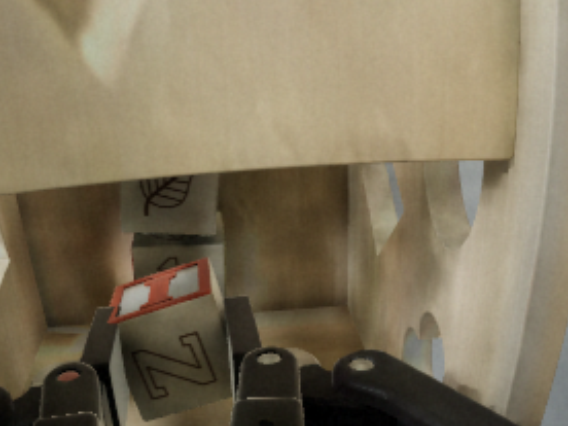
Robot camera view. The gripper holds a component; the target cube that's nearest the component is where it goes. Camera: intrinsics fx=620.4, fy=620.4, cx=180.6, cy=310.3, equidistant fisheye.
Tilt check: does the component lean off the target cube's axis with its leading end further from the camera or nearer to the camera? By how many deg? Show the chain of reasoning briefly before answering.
If it were straight, the component would be seen about 31° from end-on
It's seen about 23° from end-on
Its rear end leans 31 - 23 = 8° nearer to the camera, so its leading end points further from the camera
Answer: 8° further
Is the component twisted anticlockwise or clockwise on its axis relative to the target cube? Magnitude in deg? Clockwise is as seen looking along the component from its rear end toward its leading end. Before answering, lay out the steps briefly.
Across its leading end, its midline runs from (132, 331) to (224, 302)
Matched to the target cube, that would run from (129, 319) to (226, 314)
So it's rolled about 16° anticlockwise
Answer: 16° anticlockwise
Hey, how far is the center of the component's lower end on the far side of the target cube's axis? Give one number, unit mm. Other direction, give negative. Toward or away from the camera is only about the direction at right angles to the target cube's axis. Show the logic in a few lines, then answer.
Leading end at (177, 316), target cube at (180, 287)
Gap along the axis ≈ 18.6 mm
Pushed straight on, it lands at (179, 287)
Its miss has a component of 0.8 px further from the camera
Scale that way ≈ 2.68 px/mm
Offset = 0.8 / 2.68 = 0.3 mm
Answer: 0.3
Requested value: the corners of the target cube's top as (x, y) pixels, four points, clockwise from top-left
(129, 247), (225, 243), (227, 324), (138, 327)
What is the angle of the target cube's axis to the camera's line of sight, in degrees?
28
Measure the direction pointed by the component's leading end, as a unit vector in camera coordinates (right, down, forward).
[0.01, -0.38, 0.92]
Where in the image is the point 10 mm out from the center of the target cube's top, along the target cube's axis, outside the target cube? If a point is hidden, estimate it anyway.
(179, 302)
